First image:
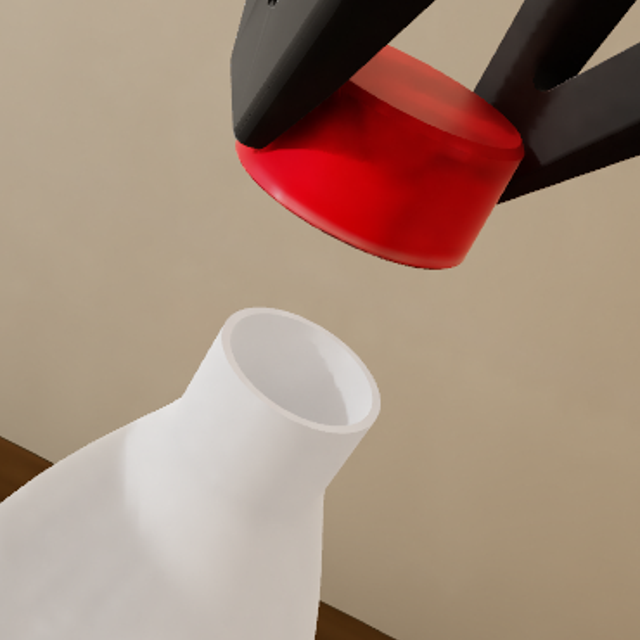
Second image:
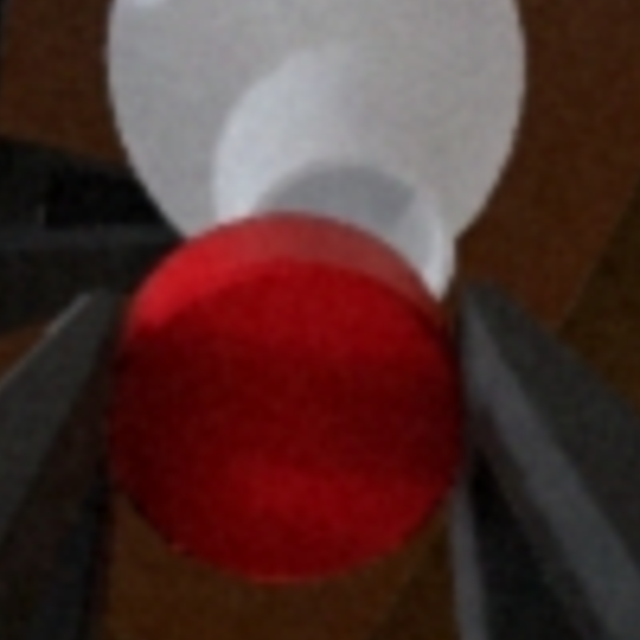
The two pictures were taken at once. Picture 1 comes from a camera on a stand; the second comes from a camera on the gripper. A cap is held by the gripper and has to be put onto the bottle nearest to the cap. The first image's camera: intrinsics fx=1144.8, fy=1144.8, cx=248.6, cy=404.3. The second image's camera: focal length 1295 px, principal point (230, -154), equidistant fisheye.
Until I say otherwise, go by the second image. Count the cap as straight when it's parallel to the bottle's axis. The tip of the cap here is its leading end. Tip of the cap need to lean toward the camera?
Yes
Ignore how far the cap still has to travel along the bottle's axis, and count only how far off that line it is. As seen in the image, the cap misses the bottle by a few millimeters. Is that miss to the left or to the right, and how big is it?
To the left, 7 mm
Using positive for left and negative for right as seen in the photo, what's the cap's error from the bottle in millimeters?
+7 mm
